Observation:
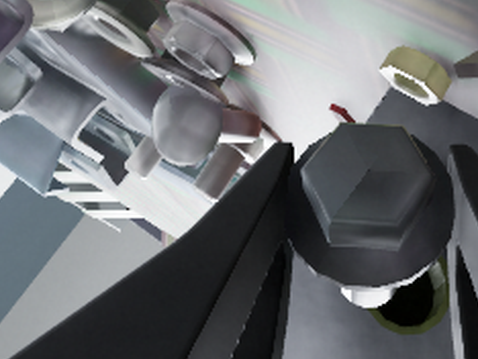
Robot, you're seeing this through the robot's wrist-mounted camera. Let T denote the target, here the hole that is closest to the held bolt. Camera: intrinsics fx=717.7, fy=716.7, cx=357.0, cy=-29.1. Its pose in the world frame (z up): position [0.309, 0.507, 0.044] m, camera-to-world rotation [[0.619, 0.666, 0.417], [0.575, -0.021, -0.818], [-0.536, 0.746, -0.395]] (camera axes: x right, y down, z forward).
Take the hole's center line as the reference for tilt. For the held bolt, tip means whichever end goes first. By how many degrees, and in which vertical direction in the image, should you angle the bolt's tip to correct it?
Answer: 17.1° up

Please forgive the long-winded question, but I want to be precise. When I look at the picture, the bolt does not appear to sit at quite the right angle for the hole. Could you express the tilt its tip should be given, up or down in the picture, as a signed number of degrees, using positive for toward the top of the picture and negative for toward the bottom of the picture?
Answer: +17.1°

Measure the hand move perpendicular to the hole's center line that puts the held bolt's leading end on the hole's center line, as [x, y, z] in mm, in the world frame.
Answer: [4.4, 4.1, -3.6]

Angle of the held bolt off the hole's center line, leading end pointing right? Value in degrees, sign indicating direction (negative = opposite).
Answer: 0.7

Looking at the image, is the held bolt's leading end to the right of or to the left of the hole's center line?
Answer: left

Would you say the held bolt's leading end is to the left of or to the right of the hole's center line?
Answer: left

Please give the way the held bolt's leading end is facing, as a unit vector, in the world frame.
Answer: [0.78, -0.58, 0.24]
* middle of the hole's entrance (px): [407, 284]
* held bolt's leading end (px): [369, 278]
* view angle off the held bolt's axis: 21.9 deg
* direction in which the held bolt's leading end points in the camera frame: [0.01, 0.71, 0.71]

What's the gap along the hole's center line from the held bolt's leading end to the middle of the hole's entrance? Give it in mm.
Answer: Can't tell exactly from nearly end-on: probably 0 to 14 mm. A side view would help.
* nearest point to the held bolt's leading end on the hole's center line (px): [410, 279]
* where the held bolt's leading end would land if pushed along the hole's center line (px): [368, 283]
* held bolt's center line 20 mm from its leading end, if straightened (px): [370, 266]
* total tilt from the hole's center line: 17.1 deg
